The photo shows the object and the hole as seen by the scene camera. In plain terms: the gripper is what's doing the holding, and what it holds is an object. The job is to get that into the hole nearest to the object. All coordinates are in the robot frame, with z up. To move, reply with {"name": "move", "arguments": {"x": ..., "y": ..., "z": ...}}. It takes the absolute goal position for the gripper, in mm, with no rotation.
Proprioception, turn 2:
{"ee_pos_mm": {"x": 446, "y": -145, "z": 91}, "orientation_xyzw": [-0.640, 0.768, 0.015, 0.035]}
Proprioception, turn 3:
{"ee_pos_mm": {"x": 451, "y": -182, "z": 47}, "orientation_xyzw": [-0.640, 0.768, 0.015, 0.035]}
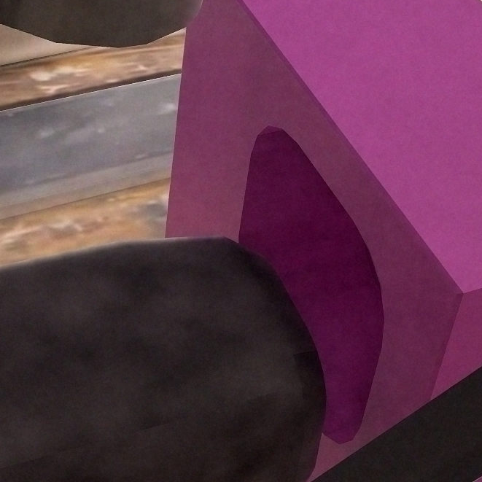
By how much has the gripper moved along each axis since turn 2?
{"x": 5, "y": -37, "z": -44}
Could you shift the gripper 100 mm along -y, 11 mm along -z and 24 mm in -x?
{"name": "move", "arguments": {"x": 427, "y": -282, "z": 36}}
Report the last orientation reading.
[-0.640, 0.768, 0.015, 0.035]
